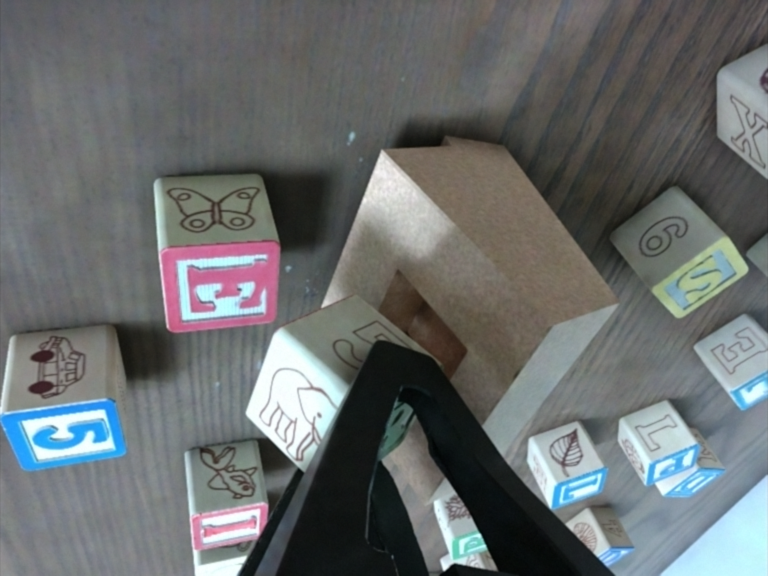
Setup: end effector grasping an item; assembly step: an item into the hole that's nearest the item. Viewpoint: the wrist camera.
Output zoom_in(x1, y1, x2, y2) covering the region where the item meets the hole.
zoom_in(210, 256, 530, 576)
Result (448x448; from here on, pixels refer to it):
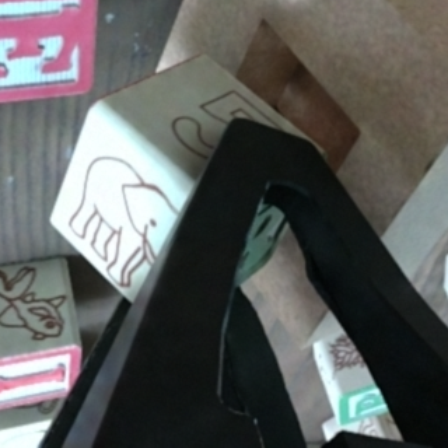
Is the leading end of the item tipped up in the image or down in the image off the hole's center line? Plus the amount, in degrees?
9 degrees up
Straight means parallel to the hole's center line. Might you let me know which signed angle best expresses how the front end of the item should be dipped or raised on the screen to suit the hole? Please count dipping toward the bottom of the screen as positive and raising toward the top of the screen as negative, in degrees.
+9°
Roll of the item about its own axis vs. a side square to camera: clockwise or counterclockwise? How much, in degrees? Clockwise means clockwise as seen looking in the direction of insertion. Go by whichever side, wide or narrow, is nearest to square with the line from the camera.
25 degrees counterclockwise
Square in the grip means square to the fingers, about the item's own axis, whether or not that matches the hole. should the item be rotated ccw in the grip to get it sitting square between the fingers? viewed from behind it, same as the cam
no
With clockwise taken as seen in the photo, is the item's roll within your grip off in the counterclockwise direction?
Yes
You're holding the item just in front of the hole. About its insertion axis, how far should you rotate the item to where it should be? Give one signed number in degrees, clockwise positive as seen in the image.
+3°
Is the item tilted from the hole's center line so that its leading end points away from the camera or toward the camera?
away
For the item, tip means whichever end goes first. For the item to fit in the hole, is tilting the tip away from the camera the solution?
No
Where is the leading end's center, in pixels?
(238, 158)
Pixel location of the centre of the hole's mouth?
(280, 128)
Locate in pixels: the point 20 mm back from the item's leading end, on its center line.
(169, 199)
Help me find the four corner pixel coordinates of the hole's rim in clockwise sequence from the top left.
(262, 16), (361, 132), (297, 237), (212, 124)
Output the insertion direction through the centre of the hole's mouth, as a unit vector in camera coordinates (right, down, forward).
[0.77, -0.17, 0.62]
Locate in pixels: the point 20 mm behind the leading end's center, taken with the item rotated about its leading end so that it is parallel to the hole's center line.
(149, 186)
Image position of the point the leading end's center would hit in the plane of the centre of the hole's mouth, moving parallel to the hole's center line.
(283, 143)
